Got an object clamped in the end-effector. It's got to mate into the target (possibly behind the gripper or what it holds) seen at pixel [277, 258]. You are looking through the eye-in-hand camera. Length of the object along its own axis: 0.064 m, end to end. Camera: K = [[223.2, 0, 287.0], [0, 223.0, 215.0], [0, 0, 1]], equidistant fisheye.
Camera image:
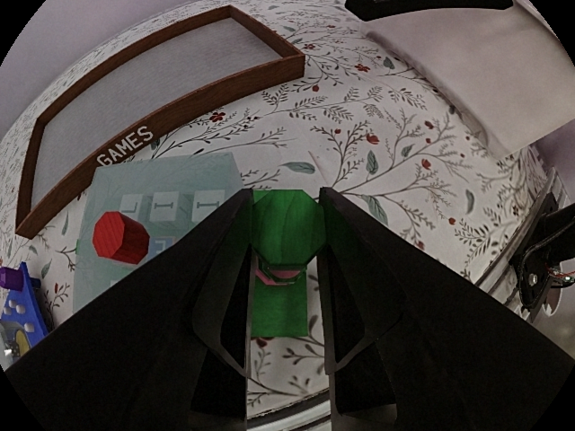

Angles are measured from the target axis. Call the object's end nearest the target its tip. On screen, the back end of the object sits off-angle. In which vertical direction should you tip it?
Down
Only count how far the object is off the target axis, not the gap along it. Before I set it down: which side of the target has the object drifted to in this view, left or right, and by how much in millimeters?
Right, 4.5 millimeters
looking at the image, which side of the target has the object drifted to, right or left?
right
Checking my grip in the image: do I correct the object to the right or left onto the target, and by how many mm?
Left, 4.5 mm
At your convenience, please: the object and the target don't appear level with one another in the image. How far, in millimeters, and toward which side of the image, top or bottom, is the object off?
Toward the bottom, 4.4 mm
